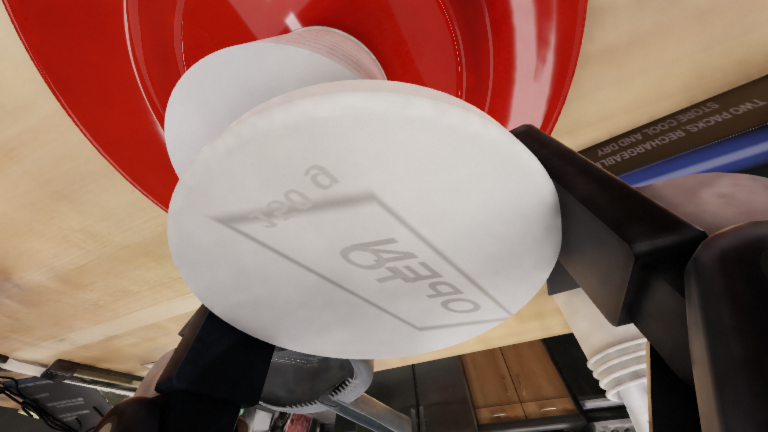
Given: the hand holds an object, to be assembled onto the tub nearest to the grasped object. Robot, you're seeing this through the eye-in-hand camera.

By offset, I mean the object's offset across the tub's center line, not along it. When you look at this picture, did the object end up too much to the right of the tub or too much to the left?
right
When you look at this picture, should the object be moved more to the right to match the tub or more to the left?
left
